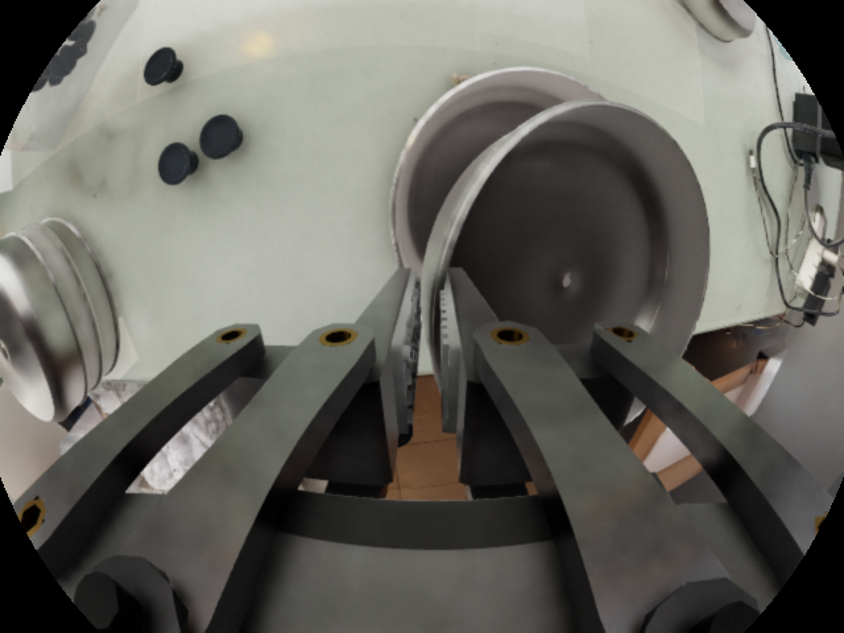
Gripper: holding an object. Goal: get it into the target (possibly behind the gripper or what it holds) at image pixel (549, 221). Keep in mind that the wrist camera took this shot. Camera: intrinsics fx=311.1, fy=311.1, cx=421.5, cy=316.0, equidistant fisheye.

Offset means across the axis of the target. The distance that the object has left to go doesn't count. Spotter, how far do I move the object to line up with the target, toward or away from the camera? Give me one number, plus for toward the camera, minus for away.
+14.4 mm

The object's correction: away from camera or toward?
Toward the camera.

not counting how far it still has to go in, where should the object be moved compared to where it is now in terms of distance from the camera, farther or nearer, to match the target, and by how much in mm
nearer, 14.4 mm

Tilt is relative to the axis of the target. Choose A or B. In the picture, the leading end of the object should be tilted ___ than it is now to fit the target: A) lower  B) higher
B

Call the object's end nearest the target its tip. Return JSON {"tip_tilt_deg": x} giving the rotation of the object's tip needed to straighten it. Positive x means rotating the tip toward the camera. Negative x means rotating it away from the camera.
{"tip_tilt_deg": -3}

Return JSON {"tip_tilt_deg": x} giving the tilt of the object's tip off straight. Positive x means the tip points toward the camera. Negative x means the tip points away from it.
{"tip_tilt_deg": 3}

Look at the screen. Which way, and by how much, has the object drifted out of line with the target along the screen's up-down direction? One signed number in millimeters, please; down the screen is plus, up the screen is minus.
+23.2 mm

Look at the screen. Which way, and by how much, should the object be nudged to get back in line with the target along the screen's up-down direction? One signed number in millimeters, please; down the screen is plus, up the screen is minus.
-23.2 mm
